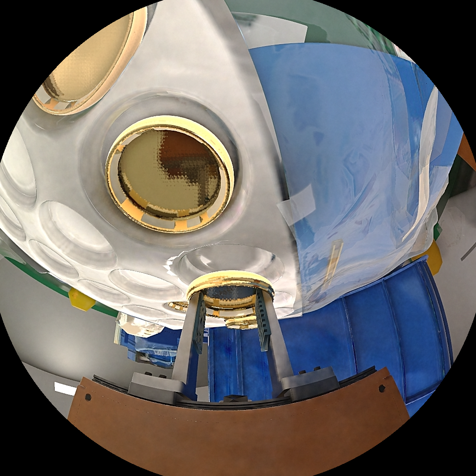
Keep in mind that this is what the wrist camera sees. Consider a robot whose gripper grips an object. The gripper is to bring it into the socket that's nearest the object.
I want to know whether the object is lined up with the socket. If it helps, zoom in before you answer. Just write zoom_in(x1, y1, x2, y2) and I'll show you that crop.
zoom_in(120, 120, 350, 350)
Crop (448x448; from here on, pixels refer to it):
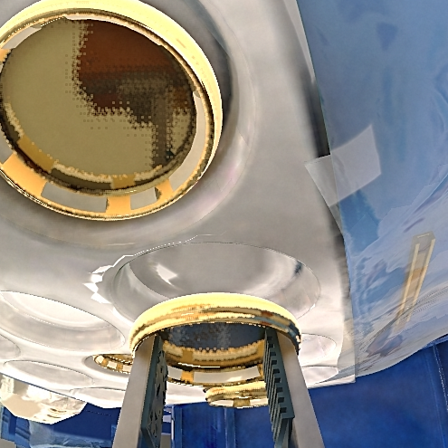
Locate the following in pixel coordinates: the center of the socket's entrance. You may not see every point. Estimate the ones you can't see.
(215, 304)
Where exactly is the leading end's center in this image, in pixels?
(215, 336)
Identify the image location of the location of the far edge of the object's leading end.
(216, 367)
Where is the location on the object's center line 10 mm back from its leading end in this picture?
(215, 359)
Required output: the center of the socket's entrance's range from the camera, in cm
13.7 cm
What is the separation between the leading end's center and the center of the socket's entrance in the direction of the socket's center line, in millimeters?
12.5
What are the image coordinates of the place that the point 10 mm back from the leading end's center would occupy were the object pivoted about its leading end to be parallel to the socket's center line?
(215, 360)
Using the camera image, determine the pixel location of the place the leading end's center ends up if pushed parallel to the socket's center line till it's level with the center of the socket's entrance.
(214, 308)
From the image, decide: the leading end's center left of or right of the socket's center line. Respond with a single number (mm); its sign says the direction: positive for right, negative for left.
-0.6
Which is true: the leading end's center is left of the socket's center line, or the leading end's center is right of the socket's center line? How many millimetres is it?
0.6 mm left
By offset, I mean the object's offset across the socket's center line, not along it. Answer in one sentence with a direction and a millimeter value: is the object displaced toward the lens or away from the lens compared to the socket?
It is displaced 4.0 mm away from the lens.
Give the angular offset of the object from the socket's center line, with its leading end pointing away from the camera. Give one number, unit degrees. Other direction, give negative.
8
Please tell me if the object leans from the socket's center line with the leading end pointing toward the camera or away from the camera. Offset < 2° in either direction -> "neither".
away
